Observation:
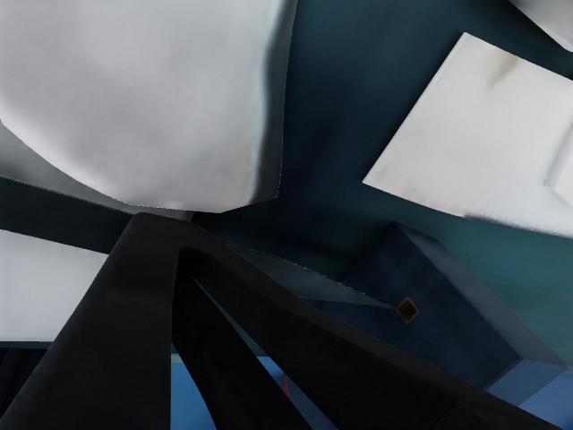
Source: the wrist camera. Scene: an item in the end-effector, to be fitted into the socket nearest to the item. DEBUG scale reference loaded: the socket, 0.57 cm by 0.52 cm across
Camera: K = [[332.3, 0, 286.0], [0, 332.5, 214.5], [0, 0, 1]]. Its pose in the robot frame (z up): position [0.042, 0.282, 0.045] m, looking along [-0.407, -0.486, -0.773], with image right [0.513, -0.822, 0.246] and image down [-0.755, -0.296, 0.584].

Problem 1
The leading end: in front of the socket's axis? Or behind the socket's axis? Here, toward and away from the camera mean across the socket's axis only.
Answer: Behind
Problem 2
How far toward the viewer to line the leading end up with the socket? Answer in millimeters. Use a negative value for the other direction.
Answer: +4.5
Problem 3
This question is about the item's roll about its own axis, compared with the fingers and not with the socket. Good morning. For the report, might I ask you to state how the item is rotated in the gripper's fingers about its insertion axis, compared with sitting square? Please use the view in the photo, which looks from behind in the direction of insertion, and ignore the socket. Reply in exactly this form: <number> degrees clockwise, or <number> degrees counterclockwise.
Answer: 22 degrees counterclockwise
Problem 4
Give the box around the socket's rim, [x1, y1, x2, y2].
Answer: [397, 298, 417, 322]
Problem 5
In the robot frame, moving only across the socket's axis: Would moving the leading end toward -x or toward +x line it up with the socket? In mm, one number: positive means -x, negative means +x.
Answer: -2.8
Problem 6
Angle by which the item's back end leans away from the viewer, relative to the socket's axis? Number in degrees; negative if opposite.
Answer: 0
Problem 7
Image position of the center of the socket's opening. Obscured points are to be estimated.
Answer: [407, 310]
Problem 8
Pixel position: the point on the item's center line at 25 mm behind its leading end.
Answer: [337, 291]
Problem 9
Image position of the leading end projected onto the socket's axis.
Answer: [402, 309]
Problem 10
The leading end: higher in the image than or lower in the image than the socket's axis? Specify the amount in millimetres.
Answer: 0.2 mm higher
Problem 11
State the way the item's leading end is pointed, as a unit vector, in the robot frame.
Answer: [-0.01, -1.00, 0.01]
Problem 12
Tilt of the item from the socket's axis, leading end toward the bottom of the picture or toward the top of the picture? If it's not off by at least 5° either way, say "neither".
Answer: neither
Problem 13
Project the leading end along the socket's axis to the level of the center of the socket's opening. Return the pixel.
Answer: [396, 307]
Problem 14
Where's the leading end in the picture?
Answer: [392, 306]
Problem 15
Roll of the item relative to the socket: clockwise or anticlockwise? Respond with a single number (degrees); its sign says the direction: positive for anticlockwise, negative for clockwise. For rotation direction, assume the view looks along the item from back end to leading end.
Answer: +26
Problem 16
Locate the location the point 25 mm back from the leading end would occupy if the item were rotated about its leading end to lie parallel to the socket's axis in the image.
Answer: [337, 292]
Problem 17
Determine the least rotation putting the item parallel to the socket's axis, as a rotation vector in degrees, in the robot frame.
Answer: [1, 0, 1]
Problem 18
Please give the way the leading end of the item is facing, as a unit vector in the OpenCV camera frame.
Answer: [0.82, 0.31, 0.48]
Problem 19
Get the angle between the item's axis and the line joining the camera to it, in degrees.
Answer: 40
